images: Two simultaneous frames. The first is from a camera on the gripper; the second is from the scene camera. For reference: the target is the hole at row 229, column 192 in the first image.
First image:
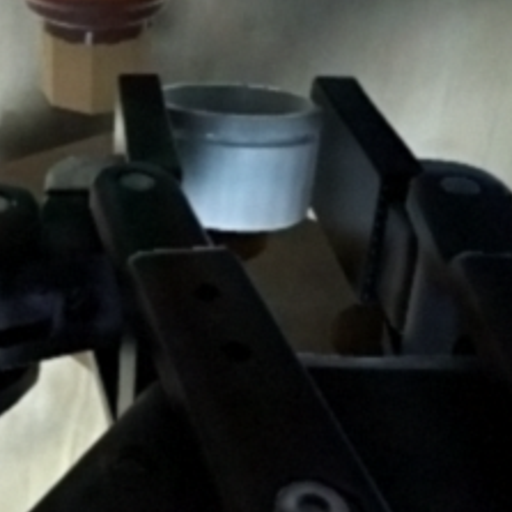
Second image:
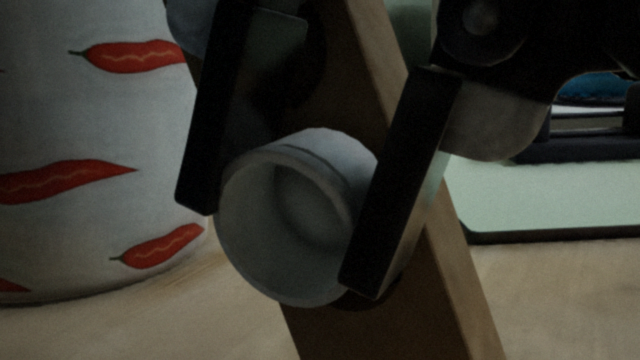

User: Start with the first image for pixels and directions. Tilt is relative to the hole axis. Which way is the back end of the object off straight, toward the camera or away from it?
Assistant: Away from the camera, by 8.0°.
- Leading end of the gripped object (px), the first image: [226, 208]
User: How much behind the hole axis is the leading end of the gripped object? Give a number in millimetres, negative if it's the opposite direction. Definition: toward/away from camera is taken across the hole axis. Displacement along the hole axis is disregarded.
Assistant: -19.2
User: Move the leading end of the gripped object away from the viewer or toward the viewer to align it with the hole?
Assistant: Away
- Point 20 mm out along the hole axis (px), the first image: [198, 136]
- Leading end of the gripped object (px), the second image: [331, 191]
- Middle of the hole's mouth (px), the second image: [342, 253]
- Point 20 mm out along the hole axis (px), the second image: [305, 288]
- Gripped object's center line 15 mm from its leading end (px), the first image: [232, 125]
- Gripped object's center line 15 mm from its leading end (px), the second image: [293, 222]
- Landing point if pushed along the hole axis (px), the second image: [356, 175]
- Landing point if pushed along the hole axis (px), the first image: [221, 280]
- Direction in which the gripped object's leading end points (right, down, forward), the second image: [0.47, -0.35, 0.81]
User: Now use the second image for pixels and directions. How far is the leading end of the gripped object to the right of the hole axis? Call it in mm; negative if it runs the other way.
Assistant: 3.3
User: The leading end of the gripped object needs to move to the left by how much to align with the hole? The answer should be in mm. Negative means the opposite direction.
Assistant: 3.3
